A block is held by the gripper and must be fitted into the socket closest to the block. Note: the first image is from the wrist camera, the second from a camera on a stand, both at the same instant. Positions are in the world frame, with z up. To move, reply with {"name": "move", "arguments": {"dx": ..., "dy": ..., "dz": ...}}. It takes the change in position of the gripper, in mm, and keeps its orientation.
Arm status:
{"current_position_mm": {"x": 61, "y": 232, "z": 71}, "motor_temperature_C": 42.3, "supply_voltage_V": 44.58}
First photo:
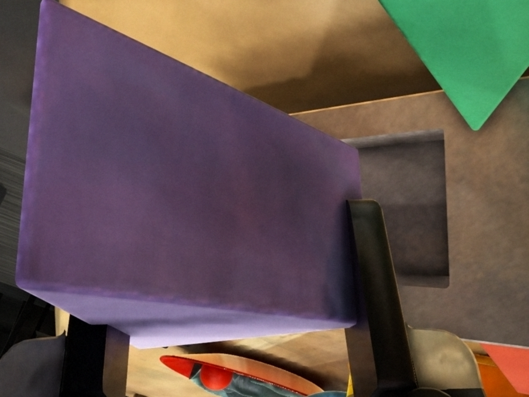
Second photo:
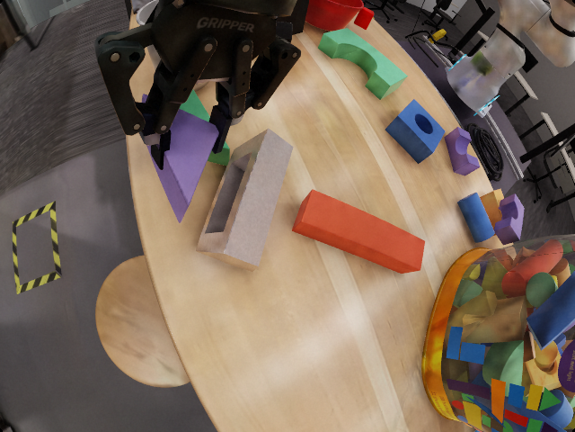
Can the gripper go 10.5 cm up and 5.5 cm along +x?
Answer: {"name": "move", "arguments": {"dx": 55, "dy": 0, "dz": 105}}
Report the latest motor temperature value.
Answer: 42.3 C
